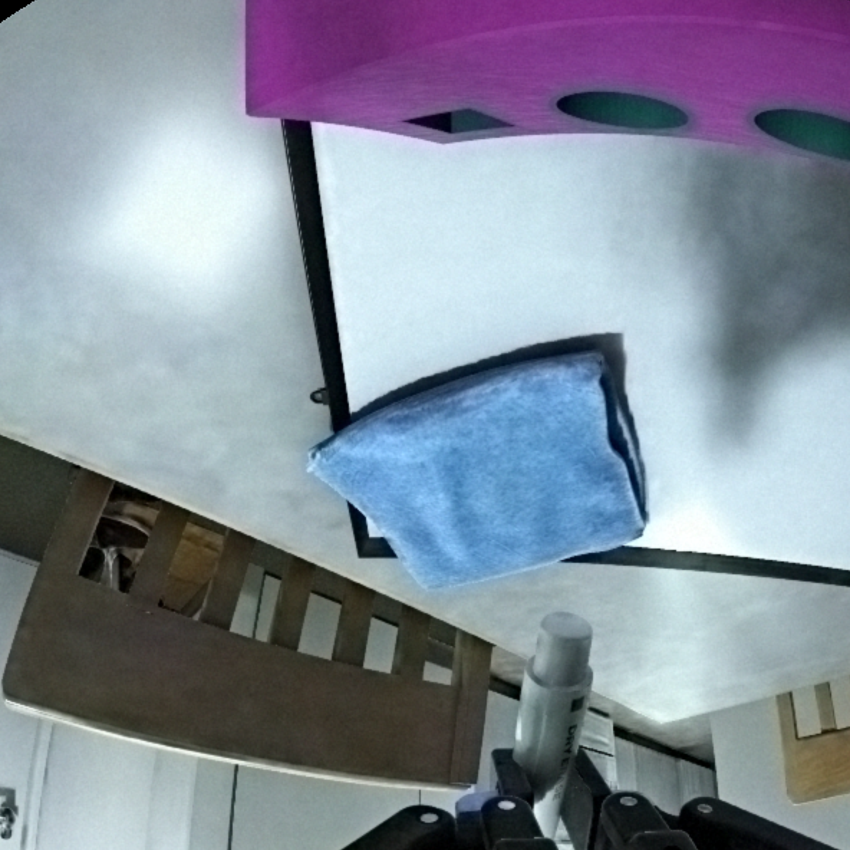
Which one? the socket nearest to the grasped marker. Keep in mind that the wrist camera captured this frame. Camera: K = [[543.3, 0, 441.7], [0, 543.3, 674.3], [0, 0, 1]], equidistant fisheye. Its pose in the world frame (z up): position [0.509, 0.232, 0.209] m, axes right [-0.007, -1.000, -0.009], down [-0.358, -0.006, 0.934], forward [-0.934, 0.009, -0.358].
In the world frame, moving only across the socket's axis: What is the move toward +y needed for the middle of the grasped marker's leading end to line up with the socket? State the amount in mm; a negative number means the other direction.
-0.3
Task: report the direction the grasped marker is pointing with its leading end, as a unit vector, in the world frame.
[0.85, -0.01, -0.53]
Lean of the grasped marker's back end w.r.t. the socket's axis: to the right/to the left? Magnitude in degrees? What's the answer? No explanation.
1.0 degrees right
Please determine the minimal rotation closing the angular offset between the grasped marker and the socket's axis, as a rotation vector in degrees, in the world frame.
[0, -6, 1]
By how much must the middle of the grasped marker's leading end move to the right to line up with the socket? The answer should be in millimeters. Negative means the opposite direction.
0.2
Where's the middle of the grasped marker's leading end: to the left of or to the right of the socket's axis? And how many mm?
0.2 mm left
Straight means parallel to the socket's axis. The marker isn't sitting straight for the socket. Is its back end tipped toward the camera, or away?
Toward
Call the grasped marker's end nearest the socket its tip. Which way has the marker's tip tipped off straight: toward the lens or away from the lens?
Away from the lens, by 6.0°.
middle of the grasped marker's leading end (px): [567, 623]
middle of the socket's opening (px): [622, 111]
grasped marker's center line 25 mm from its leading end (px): [553, 702]
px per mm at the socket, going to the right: 5.9
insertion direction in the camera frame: [0.00, -0.73, -0.68]
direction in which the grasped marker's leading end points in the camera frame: [0.01, -0.80, -0.60]
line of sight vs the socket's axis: 72.6 degrees
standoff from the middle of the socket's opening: 113.0 mm
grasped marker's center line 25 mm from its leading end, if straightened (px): [553, 696]
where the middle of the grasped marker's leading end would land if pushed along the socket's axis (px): [621, 110]
